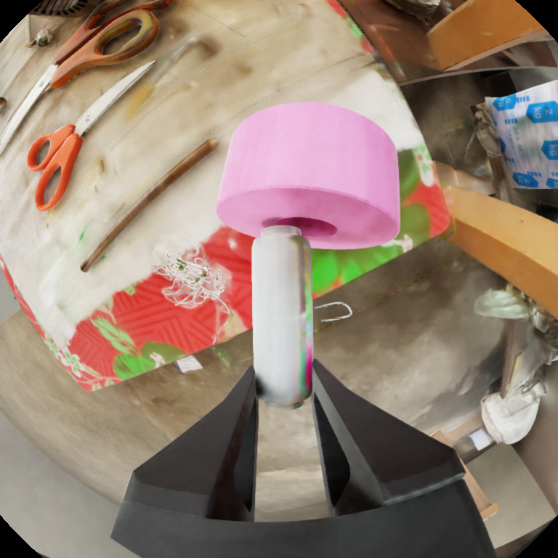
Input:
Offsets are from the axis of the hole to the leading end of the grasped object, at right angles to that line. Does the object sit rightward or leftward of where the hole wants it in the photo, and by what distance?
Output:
Leftward, 11 mm
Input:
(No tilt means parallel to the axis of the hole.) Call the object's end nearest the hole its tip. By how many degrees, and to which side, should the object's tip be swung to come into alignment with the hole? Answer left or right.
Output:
8 degrees, right
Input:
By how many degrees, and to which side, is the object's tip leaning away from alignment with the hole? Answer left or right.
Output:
8 degrees, left
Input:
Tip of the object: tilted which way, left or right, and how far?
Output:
8° to the left
